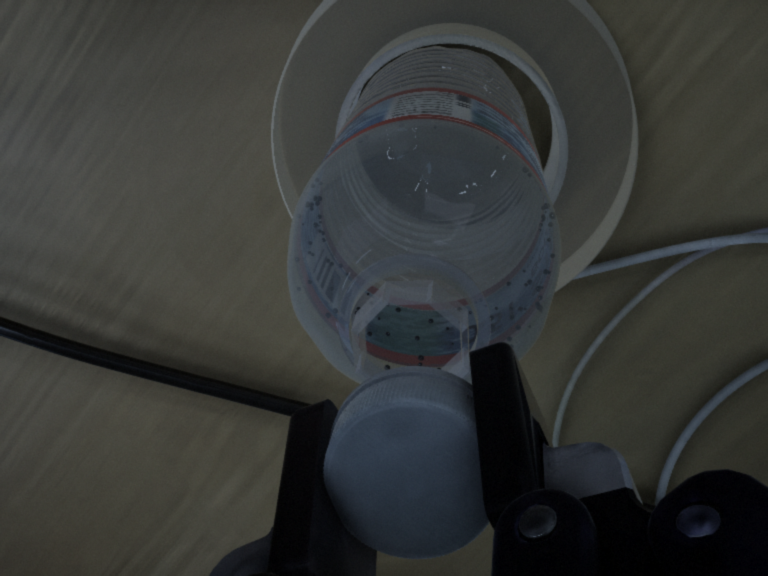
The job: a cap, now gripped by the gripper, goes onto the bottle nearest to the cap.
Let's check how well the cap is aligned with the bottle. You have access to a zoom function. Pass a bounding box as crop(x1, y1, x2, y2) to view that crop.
crop(190, 206, 560, 576)
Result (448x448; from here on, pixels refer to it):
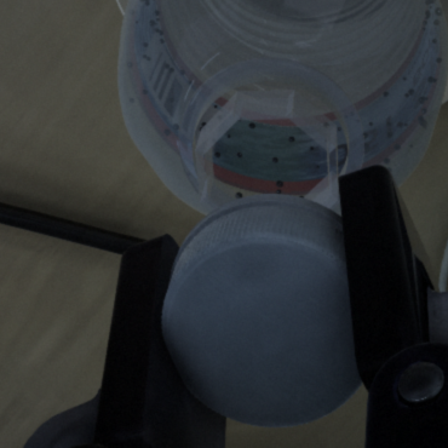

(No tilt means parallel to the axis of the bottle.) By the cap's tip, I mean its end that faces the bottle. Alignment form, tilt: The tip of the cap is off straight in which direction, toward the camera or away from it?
The tip is off straight by 6° away from the camera.

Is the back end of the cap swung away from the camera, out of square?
No

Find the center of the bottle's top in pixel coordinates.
x=266, y=175

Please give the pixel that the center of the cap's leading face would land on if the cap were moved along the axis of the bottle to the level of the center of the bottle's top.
x=285, y=202

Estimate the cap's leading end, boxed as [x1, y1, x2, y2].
[172, 193, 382, 385]

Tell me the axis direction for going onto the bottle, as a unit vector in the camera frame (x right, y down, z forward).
[0.09, -0.38, 0.92]

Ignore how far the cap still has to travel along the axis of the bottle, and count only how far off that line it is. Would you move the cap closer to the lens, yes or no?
Yes

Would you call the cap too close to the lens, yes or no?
No

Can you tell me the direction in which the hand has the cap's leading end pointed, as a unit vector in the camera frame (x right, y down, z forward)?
[0.13, -0.28, 0.95]

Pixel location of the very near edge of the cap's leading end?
x=288, y=193

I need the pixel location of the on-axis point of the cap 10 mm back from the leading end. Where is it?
x=268, y=327

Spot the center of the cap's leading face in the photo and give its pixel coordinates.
x=276, y=292

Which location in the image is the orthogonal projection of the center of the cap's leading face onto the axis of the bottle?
x=254, y=261

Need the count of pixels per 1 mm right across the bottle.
6.4
